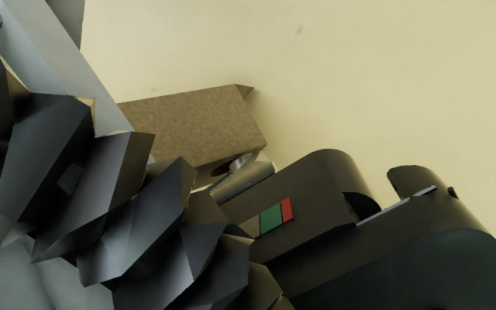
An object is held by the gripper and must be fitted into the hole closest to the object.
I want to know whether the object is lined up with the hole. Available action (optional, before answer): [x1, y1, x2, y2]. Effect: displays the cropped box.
[200, 110, 300, 210]
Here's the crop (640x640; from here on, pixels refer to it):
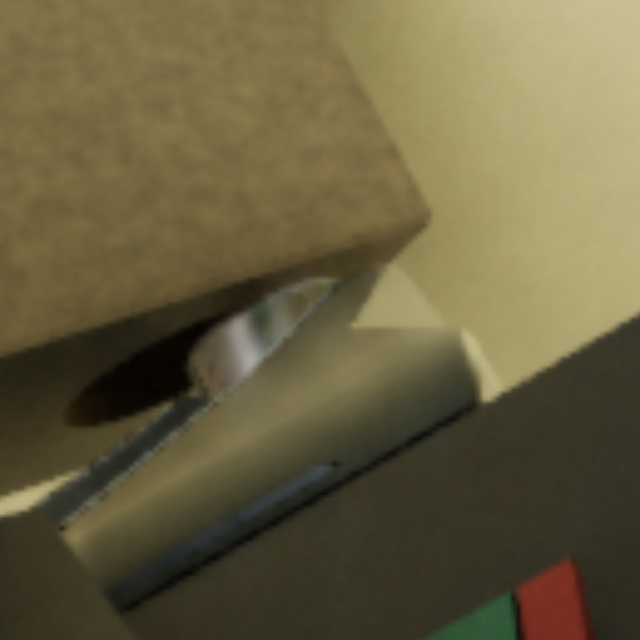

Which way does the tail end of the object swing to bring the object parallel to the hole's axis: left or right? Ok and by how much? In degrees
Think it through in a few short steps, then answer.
Leading end at [266, 321]
10 mm back along its center line: [333, 452]
If it were straight, that would be at [334, 452]
The difference has a component of 1.4 px left
At about 15.19 px/mm, that's 1.4 / 15.19 = 0.1 mm
Its tail end leans asin(0.1 / 10) = 1° that way, so its leading end points right
Final answer: right, 1°

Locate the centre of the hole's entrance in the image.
[176, 366]

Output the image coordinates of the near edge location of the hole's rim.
[159, 339]

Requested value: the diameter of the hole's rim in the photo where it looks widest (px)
251 px

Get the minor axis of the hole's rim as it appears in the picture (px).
59 px

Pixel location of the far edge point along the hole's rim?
[192, 390]

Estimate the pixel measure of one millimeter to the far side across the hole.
3.5

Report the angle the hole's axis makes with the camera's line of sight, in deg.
76°

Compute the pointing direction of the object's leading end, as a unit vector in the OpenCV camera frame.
[-0.44, -0.85, 0.27]

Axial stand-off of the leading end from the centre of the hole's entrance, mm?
0.9 mm
